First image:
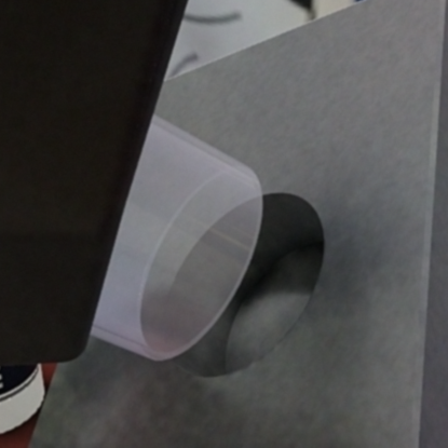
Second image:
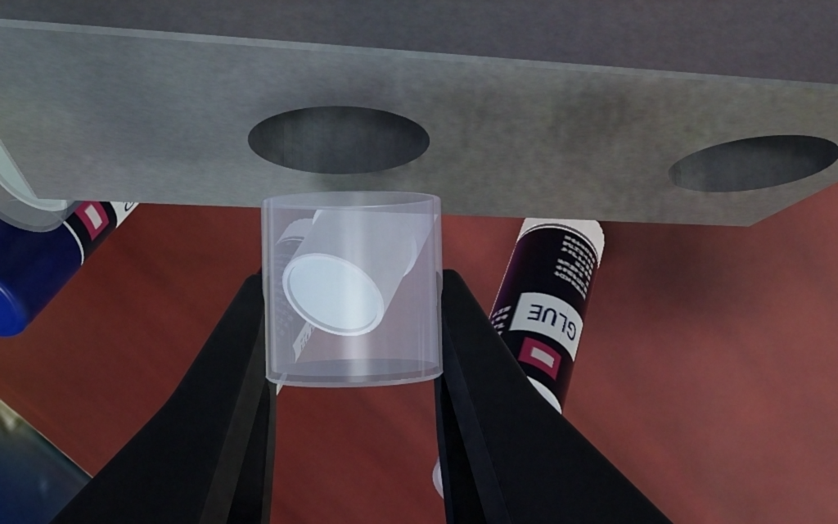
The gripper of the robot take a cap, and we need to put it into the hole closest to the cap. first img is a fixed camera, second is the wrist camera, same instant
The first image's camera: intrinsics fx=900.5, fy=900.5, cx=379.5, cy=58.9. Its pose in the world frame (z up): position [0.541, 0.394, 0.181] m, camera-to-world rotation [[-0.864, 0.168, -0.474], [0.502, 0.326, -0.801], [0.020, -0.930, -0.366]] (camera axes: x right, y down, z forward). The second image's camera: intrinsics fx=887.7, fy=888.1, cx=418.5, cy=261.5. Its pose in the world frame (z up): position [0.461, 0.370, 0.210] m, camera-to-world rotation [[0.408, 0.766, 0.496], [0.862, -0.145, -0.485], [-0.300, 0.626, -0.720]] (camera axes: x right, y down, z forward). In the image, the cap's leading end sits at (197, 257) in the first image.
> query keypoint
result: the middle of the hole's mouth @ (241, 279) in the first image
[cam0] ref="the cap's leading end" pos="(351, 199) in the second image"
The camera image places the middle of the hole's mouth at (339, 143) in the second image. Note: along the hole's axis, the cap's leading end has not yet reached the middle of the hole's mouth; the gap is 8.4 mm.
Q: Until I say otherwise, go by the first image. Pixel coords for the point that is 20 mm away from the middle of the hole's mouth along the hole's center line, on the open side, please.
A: (133, 197)
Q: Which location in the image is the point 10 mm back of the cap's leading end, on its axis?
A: (127, 224)
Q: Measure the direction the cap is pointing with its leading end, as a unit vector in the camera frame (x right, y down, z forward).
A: [0.71, 0.50, 0.50]
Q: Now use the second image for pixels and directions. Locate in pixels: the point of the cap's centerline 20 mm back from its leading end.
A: (354, 342)
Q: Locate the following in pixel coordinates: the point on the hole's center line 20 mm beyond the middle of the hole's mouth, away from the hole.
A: (340, 280)
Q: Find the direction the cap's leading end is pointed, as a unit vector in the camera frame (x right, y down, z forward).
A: [-0.02, -1.00, 0.01]
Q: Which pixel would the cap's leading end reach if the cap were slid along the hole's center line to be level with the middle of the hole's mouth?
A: (351, 143)
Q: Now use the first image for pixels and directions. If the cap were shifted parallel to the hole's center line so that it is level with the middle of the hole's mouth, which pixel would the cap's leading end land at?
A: (240, 290)
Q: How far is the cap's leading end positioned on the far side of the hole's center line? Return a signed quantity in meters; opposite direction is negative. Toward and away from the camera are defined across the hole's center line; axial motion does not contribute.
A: -0.0012
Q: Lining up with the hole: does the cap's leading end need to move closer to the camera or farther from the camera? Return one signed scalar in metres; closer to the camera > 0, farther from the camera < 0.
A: -0.0012
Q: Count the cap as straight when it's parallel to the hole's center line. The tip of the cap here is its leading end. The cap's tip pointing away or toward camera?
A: toward
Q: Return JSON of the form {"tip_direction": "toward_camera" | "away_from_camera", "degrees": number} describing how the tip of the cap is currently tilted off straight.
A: {"tip_direction": "toward_camera", "degrees": 9}
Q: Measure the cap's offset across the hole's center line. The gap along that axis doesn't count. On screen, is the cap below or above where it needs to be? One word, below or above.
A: below
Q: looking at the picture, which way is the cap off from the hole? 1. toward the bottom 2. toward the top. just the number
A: 1
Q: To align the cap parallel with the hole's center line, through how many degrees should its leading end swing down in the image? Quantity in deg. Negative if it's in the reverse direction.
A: +10
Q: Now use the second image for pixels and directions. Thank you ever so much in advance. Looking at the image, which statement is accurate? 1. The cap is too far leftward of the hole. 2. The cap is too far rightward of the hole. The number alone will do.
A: 2
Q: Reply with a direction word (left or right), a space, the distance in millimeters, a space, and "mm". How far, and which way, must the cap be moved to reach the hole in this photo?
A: left 1.6 mm
